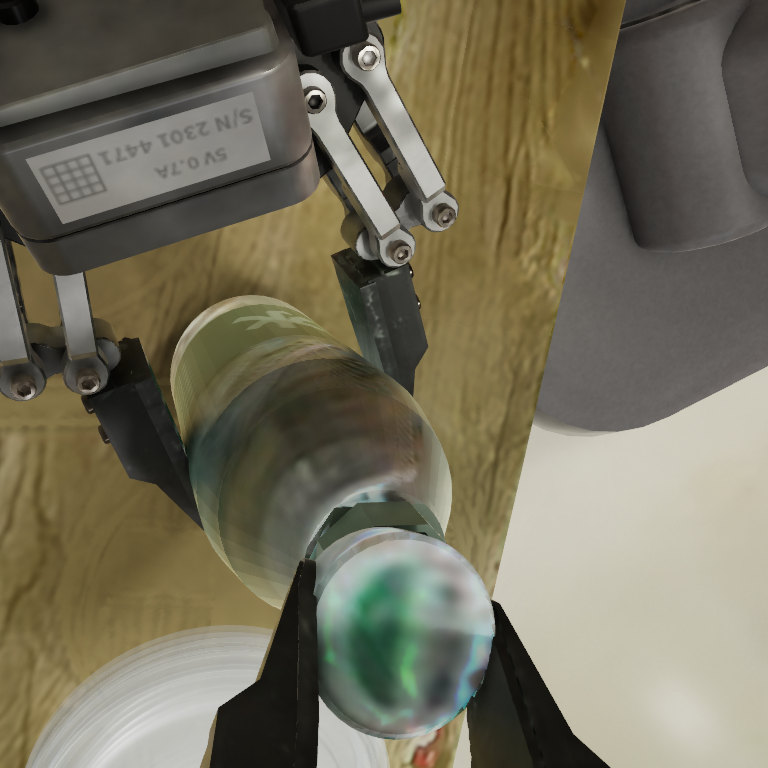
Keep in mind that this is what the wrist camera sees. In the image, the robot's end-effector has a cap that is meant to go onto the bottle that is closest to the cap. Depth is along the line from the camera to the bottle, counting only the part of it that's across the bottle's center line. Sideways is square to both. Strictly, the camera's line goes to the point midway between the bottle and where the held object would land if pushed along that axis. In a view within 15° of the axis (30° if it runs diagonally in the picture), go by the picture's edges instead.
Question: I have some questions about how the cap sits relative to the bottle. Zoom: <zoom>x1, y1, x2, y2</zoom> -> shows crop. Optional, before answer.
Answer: <zoom>200, 400, 540, 740</zoom>
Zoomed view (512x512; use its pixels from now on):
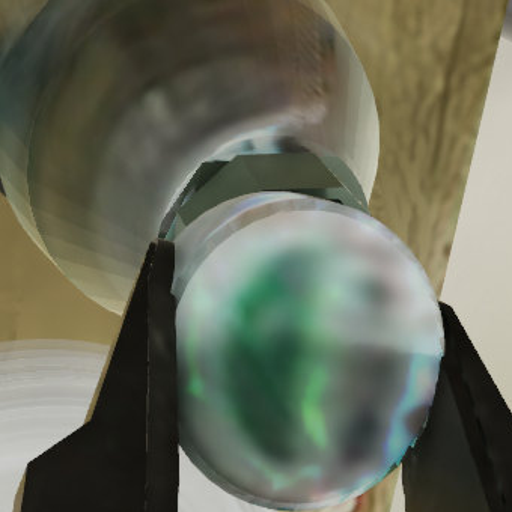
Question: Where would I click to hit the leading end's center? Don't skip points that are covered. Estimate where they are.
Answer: (273, 330)
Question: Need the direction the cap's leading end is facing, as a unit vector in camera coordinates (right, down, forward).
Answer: [-0.24, 0.08, 0.97]
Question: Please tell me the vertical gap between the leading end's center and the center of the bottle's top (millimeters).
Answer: 5.5
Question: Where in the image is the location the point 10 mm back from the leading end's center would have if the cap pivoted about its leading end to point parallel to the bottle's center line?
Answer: (301, 377)
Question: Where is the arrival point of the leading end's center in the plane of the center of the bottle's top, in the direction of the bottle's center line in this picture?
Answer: (259, 307)
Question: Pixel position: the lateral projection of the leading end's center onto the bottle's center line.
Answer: (310, 307)
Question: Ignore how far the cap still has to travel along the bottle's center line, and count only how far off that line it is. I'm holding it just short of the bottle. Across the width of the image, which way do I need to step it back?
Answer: To the right.
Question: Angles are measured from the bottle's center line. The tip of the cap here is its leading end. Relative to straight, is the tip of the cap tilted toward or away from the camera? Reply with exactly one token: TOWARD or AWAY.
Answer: AWAY
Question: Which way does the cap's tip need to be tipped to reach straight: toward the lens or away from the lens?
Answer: Toward the lens, by 17°.
